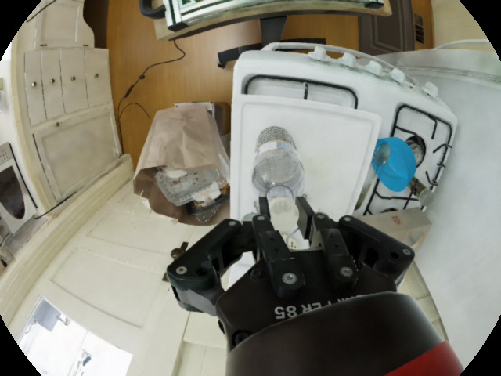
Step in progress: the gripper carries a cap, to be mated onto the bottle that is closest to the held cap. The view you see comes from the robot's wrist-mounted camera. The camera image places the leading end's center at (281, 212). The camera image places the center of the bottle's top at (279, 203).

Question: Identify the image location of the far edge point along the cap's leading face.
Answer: (282, 226)

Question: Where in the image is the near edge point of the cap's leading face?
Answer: (278, 196)

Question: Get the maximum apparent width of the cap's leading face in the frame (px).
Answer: 31

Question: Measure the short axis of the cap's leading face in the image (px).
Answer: 30

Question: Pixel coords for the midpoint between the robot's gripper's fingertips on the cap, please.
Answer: (280, 206)

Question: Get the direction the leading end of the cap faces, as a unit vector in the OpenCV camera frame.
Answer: [-0.01, -0.11, 0.99]

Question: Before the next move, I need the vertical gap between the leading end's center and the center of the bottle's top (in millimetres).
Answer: 12.4

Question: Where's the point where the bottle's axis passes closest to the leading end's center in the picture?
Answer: (280, 212)

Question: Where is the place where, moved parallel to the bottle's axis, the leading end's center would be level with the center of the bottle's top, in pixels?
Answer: (280, 204)

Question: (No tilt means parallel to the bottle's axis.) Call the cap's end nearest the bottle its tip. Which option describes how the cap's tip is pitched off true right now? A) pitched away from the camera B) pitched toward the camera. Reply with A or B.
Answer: A

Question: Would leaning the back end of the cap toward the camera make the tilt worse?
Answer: Yes

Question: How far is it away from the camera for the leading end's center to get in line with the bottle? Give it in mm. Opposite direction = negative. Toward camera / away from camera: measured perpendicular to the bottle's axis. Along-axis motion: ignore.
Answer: -0.3

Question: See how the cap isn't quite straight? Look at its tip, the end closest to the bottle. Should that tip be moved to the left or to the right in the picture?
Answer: Right

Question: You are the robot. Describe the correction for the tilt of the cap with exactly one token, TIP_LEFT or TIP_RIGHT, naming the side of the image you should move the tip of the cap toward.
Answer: TIP_RIGHT
